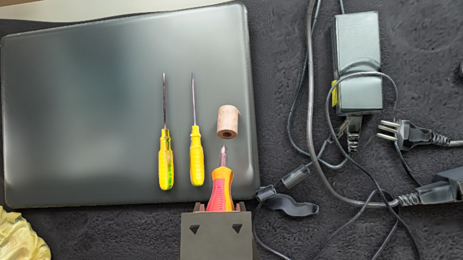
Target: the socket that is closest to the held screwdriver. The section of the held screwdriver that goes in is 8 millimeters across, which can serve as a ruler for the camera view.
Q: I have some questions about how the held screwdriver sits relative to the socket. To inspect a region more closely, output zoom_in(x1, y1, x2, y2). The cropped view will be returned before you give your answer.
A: zoom_in(170, 100, 270, 200)
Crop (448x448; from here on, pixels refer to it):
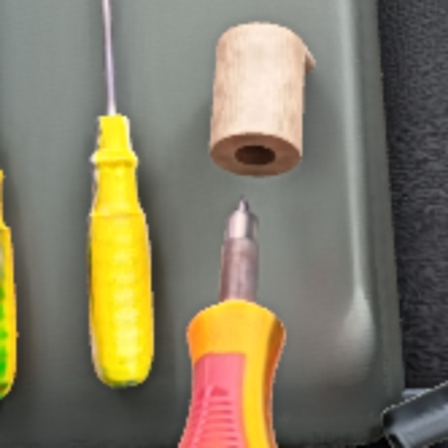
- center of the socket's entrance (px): [255, 155]
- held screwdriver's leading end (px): [243, 196]
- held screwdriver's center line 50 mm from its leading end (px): [234, 378]
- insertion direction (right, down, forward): [0.03, -0.86, 0.50]
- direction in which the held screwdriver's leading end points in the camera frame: [0.02, -0.66, 0.75]
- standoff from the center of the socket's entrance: 7.7 mm
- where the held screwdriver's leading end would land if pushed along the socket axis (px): [245, 166]
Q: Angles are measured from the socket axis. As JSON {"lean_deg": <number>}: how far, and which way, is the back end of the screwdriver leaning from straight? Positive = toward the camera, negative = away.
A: {"lean_deg": 18.3}
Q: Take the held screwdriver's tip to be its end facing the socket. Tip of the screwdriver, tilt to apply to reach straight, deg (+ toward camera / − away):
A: 18.3°
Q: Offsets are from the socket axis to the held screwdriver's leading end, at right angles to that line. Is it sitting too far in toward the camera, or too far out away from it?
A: Too far out away from it
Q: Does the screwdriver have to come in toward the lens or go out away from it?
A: in
